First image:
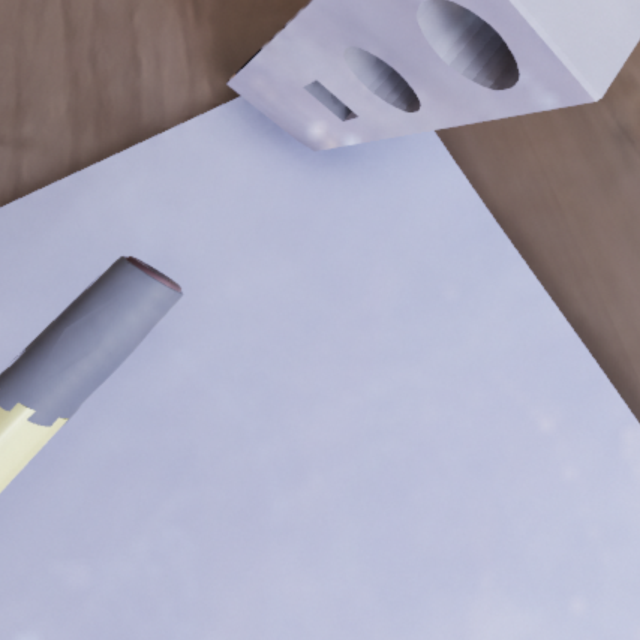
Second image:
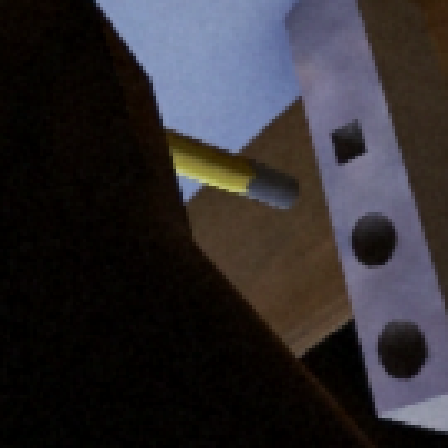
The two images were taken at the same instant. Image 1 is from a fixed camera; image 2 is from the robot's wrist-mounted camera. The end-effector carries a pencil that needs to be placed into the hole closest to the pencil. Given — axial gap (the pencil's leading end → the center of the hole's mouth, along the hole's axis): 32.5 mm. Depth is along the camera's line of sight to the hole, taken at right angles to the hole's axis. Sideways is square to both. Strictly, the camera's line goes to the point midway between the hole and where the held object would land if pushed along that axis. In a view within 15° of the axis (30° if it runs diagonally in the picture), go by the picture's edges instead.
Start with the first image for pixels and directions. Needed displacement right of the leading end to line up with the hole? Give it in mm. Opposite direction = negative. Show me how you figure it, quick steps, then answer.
Leading end at (157, 271), hole at (382, 81)
Gap along the axis ≈ 32.5 mm
Pushed straight in, it lands at (355, 62)
Its miss has a component of 32.9 px left
Scale that way ≈ 8.07 px/mm
Offset = 32.9 / 8.07 = 4.1 mm
So: +4.1

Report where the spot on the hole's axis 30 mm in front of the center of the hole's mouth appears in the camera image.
(209, 274)

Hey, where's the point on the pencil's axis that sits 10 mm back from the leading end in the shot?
(74, 356)

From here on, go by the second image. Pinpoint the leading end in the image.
(287, 192)

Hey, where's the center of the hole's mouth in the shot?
(373, 239)

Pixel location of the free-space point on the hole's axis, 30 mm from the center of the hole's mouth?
(282, 208)

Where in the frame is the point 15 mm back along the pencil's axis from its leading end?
(238, 174)

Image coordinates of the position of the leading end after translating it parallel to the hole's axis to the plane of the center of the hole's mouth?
(385, 226)
